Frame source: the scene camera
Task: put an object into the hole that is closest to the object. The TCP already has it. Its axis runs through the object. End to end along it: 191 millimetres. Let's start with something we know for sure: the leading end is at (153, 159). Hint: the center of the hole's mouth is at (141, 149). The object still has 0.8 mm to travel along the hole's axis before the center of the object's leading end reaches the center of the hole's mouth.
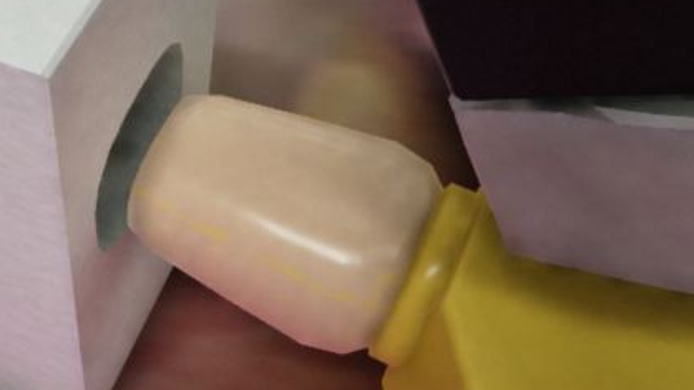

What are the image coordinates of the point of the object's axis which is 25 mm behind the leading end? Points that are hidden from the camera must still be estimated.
(326, 234)
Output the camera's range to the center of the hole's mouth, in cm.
12.0 cm
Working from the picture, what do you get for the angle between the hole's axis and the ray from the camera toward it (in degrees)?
76
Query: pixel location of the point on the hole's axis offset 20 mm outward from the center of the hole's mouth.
(287, 199)
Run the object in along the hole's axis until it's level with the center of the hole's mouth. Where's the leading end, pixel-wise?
(147, 157)
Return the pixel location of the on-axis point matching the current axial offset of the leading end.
(147, 151)
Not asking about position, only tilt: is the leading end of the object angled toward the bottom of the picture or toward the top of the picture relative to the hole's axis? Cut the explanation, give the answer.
up
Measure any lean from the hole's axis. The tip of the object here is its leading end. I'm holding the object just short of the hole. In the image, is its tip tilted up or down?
Up
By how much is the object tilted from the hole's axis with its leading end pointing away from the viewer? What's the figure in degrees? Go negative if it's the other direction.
0
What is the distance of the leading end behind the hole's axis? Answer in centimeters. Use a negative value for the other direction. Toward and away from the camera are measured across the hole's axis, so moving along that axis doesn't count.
0.45
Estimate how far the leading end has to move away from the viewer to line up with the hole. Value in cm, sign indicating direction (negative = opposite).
-0.45
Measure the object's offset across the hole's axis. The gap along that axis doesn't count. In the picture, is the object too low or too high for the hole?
It's too low in the picture.
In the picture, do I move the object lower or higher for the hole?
Move it higher in the picture.
